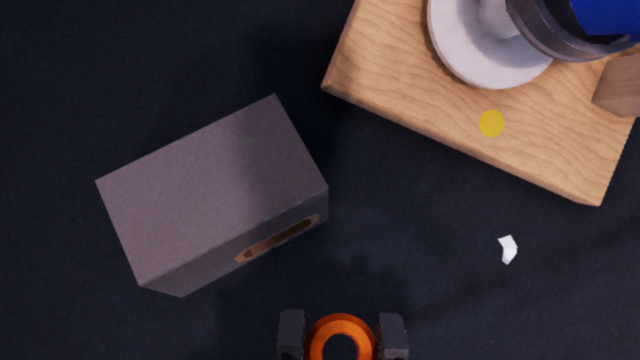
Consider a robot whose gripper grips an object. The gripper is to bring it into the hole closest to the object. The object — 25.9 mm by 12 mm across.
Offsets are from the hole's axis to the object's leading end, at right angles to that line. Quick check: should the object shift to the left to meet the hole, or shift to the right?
It should shift to the left.
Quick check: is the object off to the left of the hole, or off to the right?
It's off to the right.
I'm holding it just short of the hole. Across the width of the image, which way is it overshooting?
To the right.
